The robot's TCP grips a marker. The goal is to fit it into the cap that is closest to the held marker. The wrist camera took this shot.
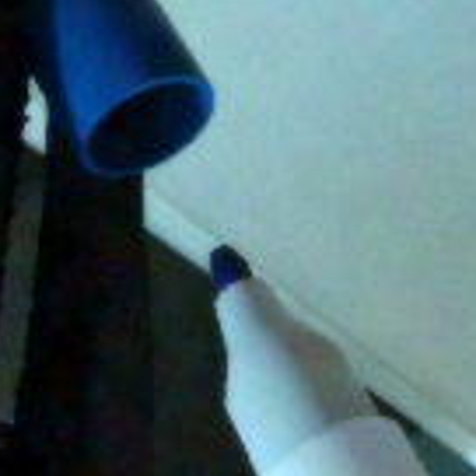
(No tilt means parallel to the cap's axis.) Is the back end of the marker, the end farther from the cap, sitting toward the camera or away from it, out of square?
Toward the camera

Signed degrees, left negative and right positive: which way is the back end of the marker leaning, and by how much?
-3°

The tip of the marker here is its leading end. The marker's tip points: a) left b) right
b

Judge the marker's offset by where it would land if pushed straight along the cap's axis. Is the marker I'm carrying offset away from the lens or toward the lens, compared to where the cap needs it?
It's offset away from the lens.

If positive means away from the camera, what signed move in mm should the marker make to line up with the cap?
-8 mm

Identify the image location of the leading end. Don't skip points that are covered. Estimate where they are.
(217, 248)

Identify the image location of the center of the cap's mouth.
(148, 127)

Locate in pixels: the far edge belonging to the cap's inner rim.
(165, 156)

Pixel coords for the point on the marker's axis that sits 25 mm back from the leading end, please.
(317, 442)

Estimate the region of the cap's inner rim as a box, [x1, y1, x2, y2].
[87, 81, 207, 171]

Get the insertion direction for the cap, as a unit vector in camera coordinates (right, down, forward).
[-0.50, -0.80, 0.34]

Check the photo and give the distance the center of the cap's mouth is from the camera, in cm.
15.5 cm

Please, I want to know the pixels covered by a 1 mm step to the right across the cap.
9.9

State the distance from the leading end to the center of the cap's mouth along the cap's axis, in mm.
12 mm

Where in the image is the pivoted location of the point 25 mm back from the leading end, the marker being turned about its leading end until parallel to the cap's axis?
(335, 445)

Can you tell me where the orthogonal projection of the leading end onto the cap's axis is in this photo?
(201, 215)

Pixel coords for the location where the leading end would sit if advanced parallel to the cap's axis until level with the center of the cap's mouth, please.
(167, 164)

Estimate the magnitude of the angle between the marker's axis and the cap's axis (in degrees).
8°
